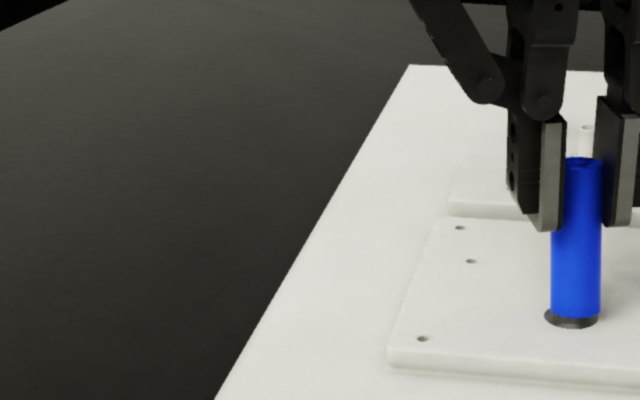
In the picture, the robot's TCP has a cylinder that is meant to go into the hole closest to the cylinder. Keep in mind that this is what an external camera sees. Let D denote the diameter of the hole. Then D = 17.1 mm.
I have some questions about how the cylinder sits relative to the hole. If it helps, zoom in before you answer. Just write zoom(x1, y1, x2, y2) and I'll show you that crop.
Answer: zoom(400, 120, 640, 360)
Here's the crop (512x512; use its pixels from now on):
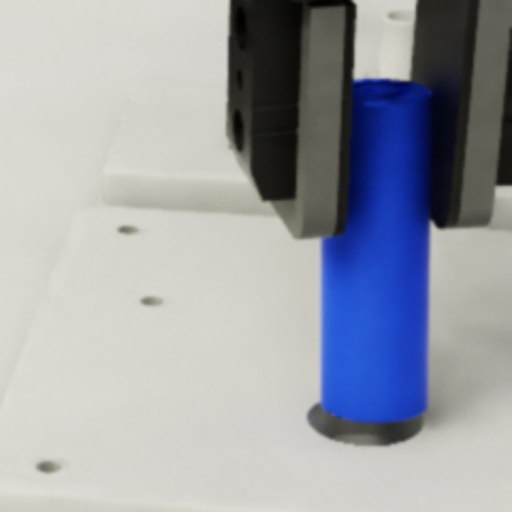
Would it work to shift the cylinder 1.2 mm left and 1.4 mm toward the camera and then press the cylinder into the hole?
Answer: Not yet. Swing the cylinder's top 2 degrees right and 7 degrees toward the camera, pivoting on its lower end. Then make that move, and push it straight in.
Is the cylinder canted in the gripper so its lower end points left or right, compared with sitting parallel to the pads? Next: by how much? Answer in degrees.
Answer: 0 degrees
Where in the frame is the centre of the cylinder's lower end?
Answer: x=374, y=406
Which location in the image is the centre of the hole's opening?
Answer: x=365, y=418
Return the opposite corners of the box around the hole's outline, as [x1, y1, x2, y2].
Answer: [308, 393, 423, 445]
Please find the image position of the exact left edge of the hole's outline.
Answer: x=307, y=415
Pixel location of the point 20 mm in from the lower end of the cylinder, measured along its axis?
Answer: x=375, y=280
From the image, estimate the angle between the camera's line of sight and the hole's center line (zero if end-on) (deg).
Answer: 64
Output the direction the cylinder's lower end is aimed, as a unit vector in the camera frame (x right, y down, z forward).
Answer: [0.04, 0.97, 0.25]
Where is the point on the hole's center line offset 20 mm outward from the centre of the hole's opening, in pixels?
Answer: x=370, y=298
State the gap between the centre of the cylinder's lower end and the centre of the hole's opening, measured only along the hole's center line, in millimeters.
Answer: 1.5
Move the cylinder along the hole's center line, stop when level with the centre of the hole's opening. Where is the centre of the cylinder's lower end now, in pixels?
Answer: x=373, y=415
